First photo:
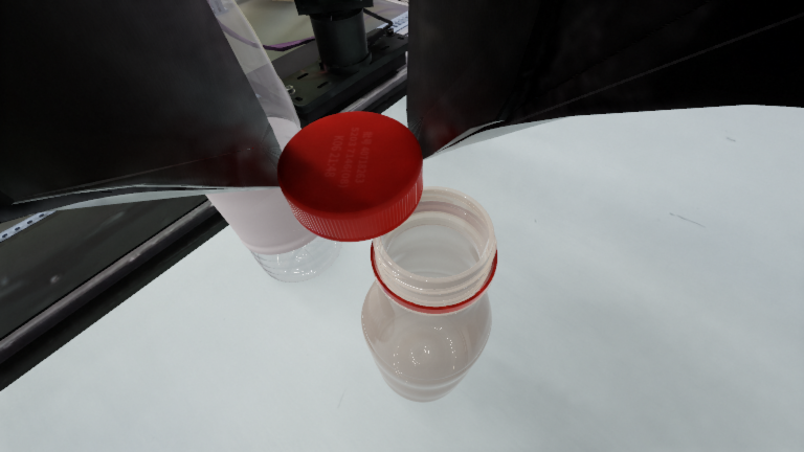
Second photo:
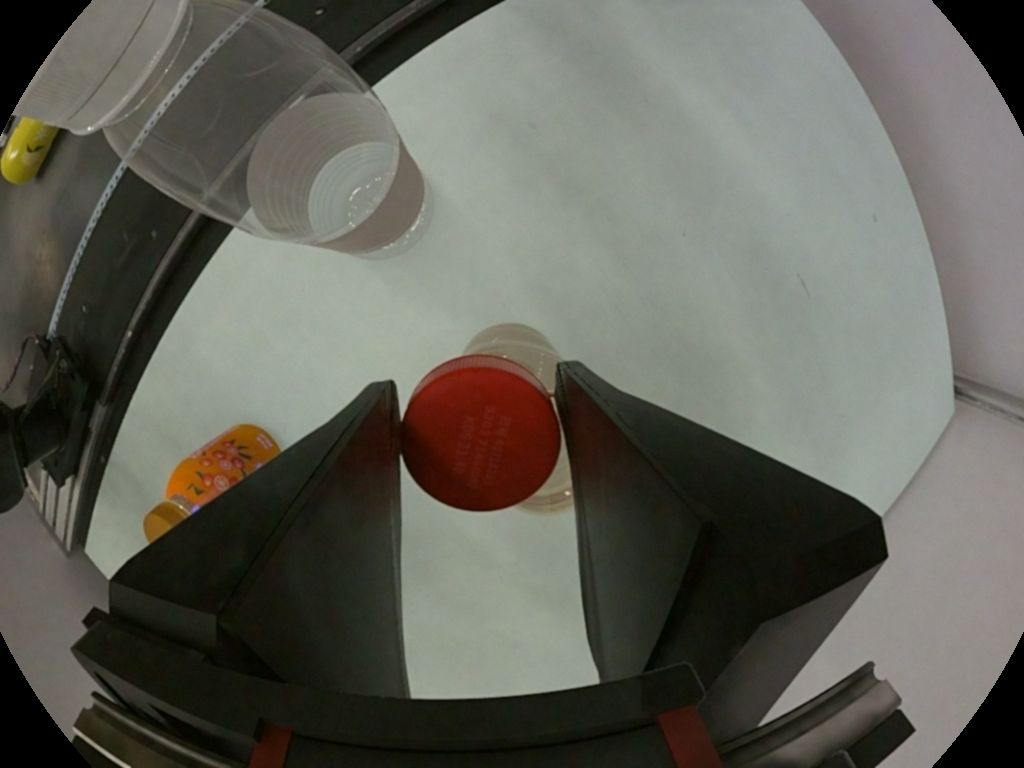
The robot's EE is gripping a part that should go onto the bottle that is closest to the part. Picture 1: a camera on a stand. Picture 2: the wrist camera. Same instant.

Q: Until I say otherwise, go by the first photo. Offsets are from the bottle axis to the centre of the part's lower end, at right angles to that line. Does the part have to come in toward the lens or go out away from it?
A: in
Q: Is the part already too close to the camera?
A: No
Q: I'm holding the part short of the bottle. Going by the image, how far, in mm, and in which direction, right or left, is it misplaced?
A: 22 mm, left
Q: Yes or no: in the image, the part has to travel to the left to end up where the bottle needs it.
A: No
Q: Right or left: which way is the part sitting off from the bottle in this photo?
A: left
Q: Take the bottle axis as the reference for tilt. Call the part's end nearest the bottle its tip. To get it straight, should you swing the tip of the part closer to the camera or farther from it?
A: closer
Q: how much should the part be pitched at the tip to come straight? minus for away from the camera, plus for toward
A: +3°
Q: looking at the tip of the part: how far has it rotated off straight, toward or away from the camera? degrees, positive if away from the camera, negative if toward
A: +3°
